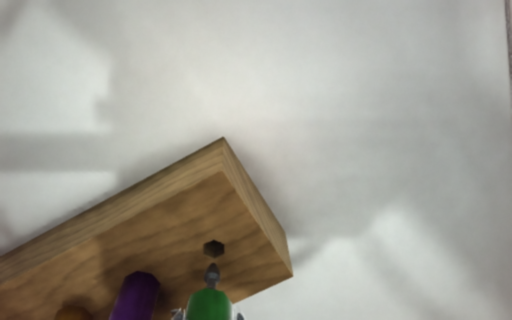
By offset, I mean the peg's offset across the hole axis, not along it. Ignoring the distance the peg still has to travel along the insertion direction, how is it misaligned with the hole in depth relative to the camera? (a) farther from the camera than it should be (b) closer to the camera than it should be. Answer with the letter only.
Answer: a
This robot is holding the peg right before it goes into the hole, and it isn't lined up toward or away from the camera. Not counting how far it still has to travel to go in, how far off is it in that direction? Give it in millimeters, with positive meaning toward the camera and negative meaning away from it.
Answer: -2 mm
